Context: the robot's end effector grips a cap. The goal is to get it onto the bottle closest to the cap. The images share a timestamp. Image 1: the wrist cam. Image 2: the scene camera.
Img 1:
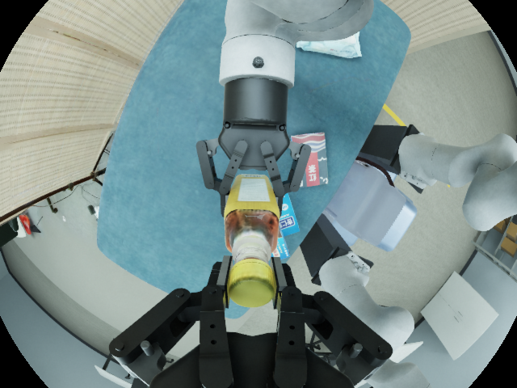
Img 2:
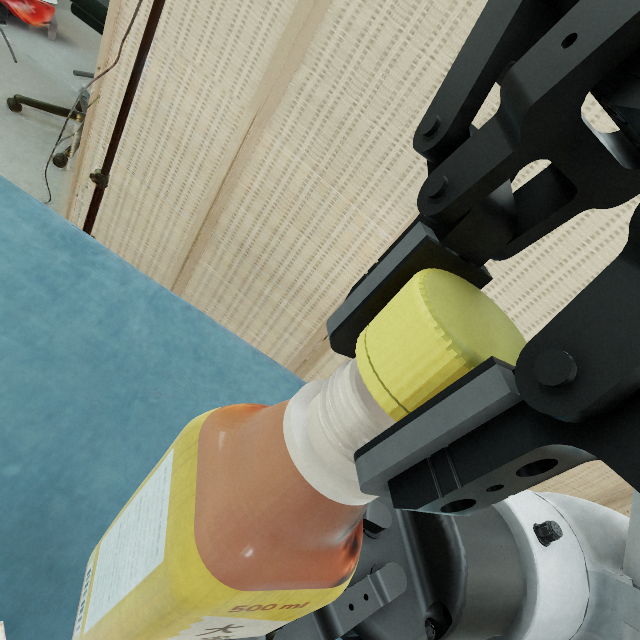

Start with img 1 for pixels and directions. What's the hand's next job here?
It's lined up and straight, so push it straight on.
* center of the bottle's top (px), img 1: (251, 268)
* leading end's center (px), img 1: (251, 273)
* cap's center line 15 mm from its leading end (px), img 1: (251, 288)
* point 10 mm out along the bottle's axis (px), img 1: (251, 277)
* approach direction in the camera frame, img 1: [-0.03, -0.31, 0.95]
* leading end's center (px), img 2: (410, 380)
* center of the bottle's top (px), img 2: (392, 395)
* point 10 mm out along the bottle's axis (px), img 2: (421, 371)
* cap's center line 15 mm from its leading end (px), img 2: (457, 339)
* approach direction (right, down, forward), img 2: [-0.54, 0.63, 0.56]
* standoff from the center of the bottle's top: 6.5 mm
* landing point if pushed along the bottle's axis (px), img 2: (392, 395)
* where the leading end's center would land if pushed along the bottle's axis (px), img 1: (251, 268)
